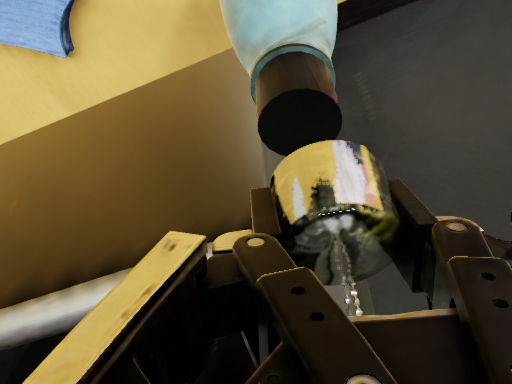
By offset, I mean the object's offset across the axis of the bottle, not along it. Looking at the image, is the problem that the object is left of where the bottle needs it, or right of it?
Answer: It's right of it.
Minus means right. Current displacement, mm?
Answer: -5 mm
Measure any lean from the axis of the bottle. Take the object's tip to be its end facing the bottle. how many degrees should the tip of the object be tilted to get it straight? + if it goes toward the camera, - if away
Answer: -2°
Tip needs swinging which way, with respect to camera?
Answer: Away from the camera.
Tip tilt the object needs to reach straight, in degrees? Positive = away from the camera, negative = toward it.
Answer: +2°
